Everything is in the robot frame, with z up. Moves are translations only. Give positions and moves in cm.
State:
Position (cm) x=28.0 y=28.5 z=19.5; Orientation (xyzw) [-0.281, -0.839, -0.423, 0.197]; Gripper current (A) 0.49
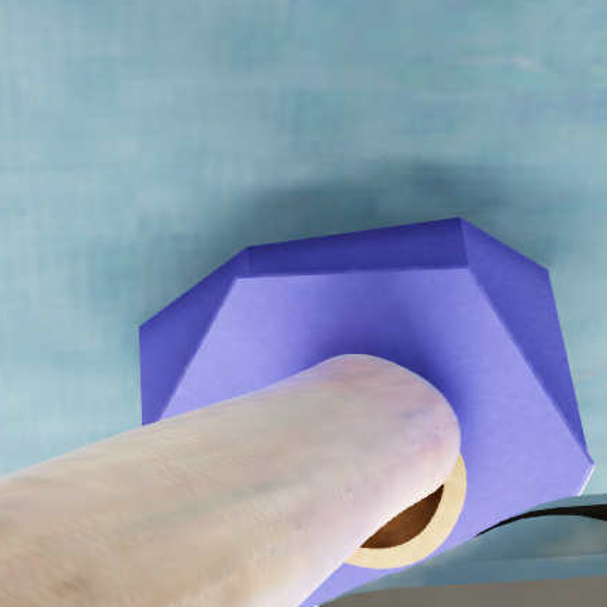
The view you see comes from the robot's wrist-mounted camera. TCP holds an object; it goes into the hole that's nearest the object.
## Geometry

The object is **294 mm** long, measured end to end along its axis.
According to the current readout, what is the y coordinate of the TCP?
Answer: 28.5 cm
